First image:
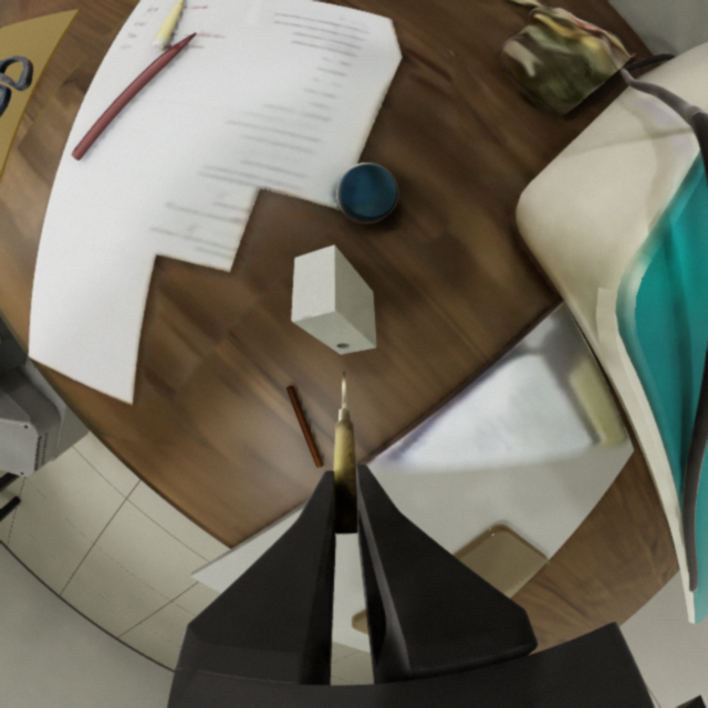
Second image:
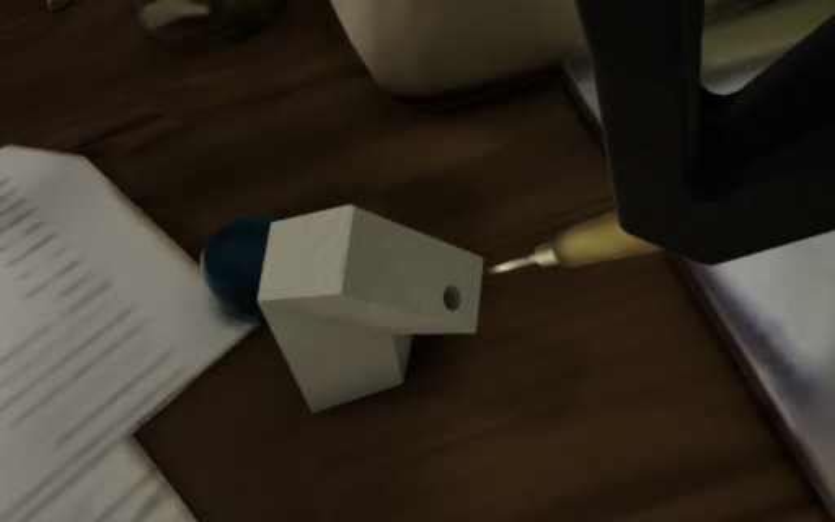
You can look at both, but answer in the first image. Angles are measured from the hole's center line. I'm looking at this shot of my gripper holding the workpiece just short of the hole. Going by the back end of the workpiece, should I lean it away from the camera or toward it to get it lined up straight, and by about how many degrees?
Away from the camera, 11.1°

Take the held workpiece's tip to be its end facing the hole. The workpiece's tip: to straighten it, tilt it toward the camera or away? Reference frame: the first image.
Toward, by 11.1°.

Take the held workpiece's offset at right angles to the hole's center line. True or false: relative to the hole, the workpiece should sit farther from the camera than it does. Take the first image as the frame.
True

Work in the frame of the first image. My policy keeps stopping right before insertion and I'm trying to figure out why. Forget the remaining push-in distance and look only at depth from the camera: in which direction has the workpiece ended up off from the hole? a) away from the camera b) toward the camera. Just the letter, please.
b
